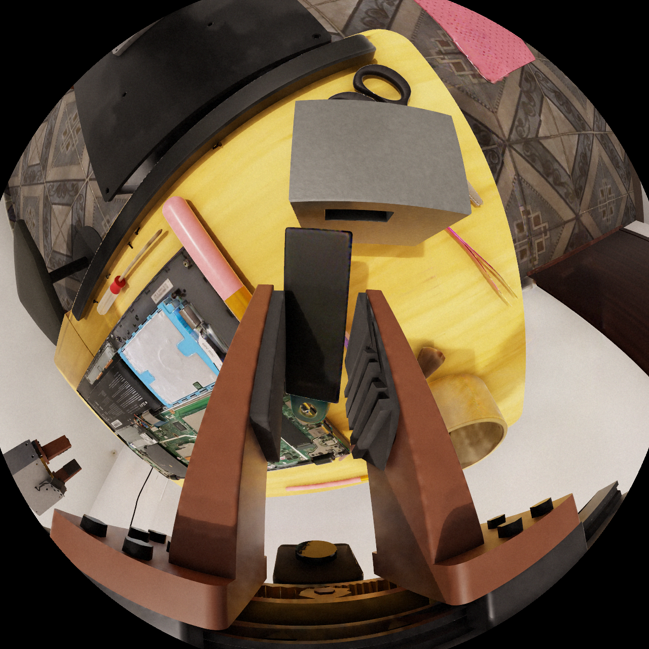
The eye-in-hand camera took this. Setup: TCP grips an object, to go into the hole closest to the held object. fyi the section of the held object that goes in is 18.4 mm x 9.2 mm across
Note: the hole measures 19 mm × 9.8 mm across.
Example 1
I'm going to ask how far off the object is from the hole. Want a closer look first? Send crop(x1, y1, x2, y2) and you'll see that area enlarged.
crop(140, 90, 470, 420)
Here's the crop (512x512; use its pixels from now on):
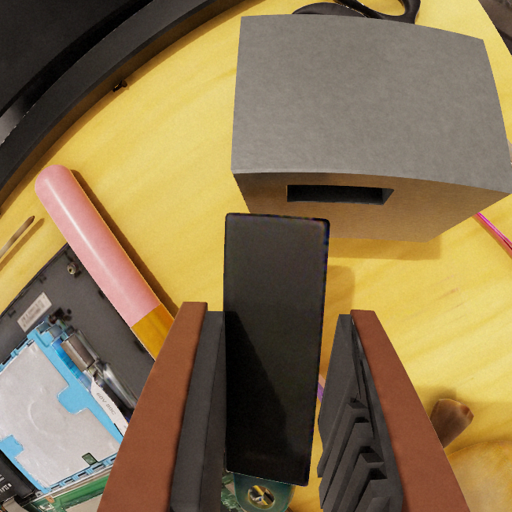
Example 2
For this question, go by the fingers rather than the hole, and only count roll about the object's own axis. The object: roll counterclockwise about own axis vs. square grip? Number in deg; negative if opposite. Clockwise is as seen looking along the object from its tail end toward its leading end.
9.8
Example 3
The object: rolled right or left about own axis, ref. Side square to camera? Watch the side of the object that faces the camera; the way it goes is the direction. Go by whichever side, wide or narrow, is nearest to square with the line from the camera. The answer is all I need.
left
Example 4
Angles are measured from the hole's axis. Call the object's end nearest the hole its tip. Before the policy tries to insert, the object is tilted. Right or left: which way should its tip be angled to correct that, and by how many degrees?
Left, 4.4 degrees
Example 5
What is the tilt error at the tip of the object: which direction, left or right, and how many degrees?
Right, 4.4°
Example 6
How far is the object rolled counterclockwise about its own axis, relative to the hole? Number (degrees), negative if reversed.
3.6
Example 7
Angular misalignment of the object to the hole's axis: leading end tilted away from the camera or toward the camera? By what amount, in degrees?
toward, 13.8°
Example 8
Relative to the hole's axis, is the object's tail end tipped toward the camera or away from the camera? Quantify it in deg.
away, 13.8°
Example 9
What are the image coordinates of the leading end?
(279, 215)
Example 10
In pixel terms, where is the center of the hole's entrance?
(338, 194)
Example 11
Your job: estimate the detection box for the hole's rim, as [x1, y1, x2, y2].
[285, 184, 395, 205]
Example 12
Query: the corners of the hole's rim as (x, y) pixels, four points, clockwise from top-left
(285, 184), (395, 189), (383, 205), (287, 202)
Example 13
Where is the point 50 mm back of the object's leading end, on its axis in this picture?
(266, 454)
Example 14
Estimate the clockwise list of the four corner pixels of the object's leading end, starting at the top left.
(224, 212), (330, 218), (329, 219), (236, 214)
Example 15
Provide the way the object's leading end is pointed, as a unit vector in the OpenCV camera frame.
[0.07, -0.93, -0.35]
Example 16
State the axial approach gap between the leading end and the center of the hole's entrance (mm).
4.3 mm
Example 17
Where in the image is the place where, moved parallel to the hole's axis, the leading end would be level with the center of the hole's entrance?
(280, 193)
